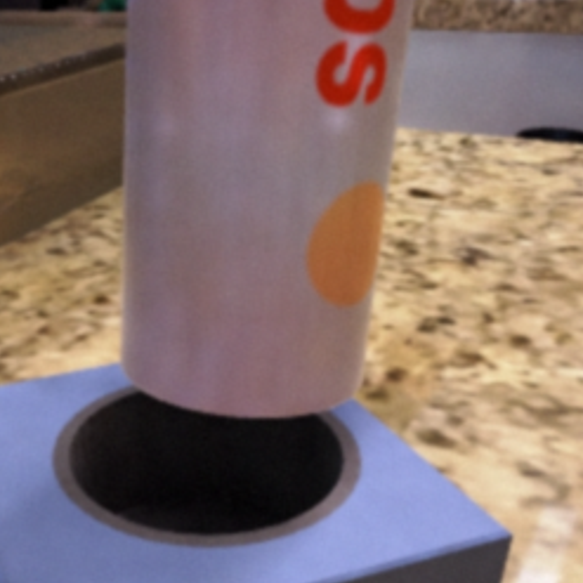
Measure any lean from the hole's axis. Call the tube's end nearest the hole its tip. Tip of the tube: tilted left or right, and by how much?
Left by 3°
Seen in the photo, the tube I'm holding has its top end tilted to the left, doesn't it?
No
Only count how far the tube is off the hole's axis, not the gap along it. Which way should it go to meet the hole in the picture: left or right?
Left
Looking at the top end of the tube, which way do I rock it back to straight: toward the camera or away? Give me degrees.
Toward the camera, 9°
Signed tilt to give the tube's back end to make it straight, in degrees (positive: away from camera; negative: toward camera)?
-9°
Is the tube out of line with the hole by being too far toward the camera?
No
